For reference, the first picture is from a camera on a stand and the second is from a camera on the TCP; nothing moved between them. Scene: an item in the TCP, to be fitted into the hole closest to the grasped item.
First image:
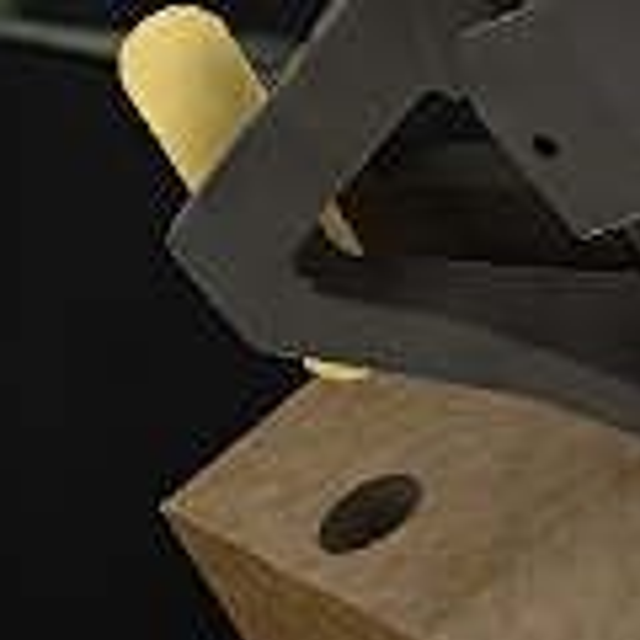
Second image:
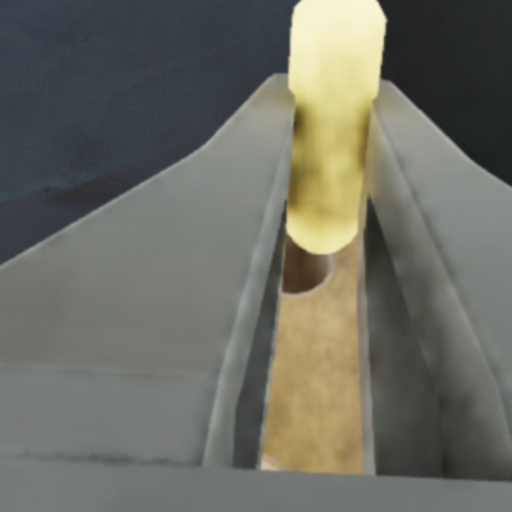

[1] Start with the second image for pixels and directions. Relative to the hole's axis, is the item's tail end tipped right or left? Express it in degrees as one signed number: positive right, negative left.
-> +1
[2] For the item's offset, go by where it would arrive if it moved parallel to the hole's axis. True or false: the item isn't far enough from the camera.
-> True
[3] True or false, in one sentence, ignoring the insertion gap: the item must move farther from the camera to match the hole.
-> True, it must move farther from the camera.
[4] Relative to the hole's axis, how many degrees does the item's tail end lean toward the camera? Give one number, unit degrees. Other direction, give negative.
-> 0
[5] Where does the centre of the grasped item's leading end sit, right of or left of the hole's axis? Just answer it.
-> right
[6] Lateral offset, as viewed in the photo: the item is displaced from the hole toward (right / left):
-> Right
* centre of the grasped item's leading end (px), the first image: (366, 360)
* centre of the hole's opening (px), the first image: (369, 513)
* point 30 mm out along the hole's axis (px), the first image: (209, 266)
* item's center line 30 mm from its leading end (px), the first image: (206, 106)
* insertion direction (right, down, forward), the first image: [0.48, 0.73, 0.50]
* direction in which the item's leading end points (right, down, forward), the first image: [0.48, 0.73, 0.49]
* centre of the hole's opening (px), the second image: (292, 258)
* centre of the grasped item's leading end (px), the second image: (320, 233)
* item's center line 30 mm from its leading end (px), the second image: (335, 61)
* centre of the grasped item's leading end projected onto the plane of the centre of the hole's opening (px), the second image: (315, 303)
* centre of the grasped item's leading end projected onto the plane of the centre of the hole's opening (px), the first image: (443, 480)
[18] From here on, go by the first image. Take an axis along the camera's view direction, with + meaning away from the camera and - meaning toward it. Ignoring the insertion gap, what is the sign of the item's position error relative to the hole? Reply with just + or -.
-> -
